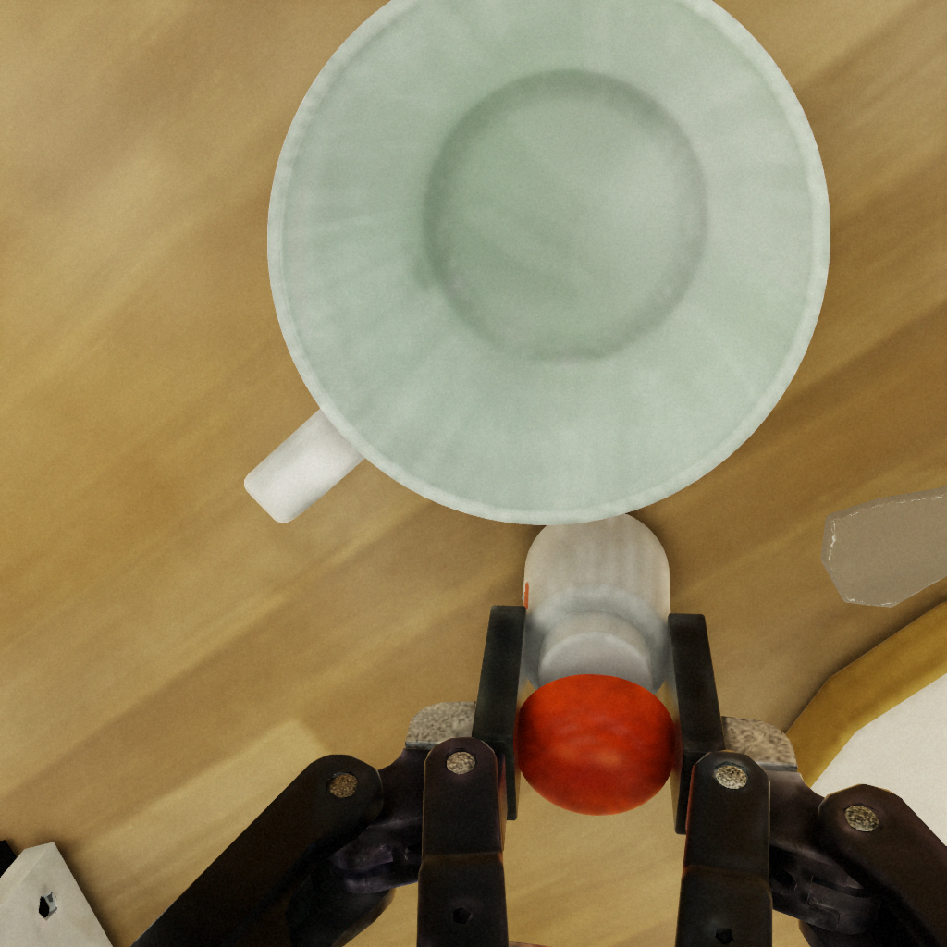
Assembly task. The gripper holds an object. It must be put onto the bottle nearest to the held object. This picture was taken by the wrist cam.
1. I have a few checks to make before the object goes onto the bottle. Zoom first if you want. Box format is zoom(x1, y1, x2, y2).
zoom(430, 600, 740, 910)
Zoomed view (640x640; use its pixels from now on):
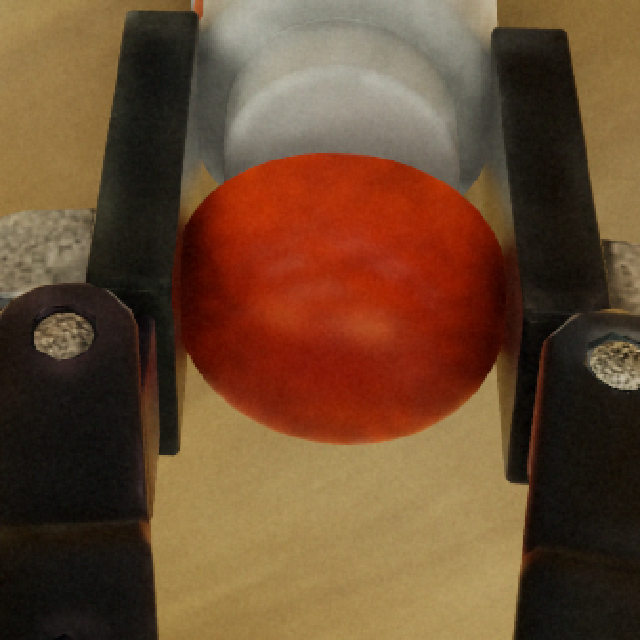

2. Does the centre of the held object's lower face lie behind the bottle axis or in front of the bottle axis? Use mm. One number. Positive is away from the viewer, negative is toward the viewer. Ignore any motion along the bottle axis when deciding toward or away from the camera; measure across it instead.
+6.4

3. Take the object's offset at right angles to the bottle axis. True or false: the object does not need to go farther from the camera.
True

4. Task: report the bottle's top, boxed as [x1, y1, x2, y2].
[220, 68, 460, 276]

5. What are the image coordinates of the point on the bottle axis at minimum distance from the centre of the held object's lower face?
[338, 208]

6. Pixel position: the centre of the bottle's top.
[339, 174]

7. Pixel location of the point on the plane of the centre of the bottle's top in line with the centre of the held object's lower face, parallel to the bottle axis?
[339, 234]

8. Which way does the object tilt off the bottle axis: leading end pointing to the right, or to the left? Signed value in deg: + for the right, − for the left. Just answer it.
0

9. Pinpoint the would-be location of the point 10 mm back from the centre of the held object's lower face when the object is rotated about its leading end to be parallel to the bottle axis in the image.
[338, 337]

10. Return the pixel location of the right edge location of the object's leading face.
[506, 277]

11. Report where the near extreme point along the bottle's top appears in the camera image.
[341, 67]

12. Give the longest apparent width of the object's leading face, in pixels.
331

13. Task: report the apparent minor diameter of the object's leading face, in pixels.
231

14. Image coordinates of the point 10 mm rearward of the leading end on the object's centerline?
[338, 357]

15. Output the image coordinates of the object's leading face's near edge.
[341, 148]

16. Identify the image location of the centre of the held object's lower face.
[339, 270]

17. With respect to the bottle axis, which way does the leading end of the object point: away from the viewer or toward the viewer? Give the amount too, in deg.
13° toward

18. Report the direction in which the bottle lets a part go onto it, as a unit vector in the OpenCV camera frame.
[0.13, -0.32, 0.94]
